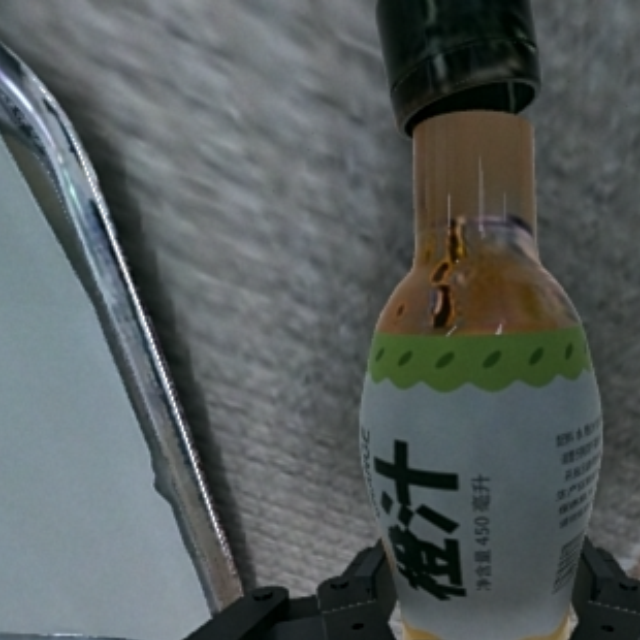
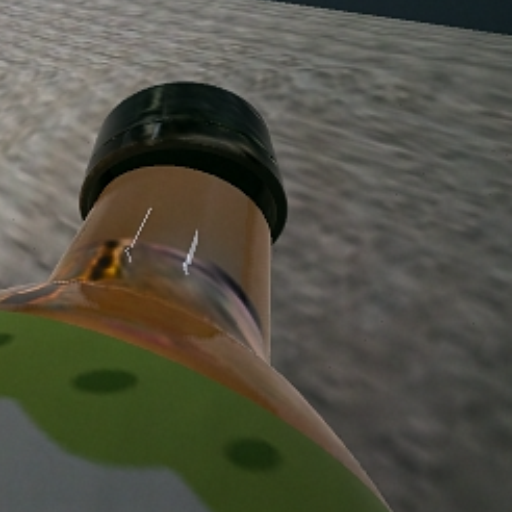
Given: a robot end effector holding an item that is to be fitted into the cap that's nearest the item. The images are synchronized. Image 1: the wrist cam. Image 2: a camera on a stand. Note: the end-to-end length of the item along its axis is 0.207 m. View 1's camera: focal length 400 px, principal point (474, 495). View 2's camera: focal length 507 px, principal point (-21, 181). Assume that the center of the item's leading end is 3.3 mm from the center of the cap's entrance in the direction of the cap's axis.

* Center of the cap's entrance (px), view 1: (468, 114)
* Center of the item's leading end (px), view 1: (472, 133)
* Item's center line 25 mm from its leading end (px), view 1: (476, 266)
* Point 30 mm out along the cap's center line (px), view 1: (494, 271)
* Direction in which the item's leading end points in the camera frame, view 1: [-0.03, -0.89, -0.46]
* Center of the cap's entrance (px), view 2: (175, 216)
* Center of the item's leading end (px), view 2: (176, 230)
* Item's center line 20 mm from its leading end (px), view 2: (145, 334)
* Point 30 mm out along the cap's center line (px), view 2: (169, 392)
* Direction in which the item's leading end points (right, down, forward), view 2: [0.46, -0.63, 0.63]
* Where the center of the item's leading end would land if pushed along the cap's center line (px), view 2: (177, 215)
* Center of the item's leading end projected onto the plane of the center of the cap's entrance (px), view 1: (469, 113)
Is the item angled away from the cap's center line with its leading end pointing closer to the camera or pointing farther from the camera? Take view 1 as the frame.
Farther
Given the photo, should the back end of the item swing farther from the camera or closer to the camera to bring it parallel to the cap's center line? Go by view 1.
Farther
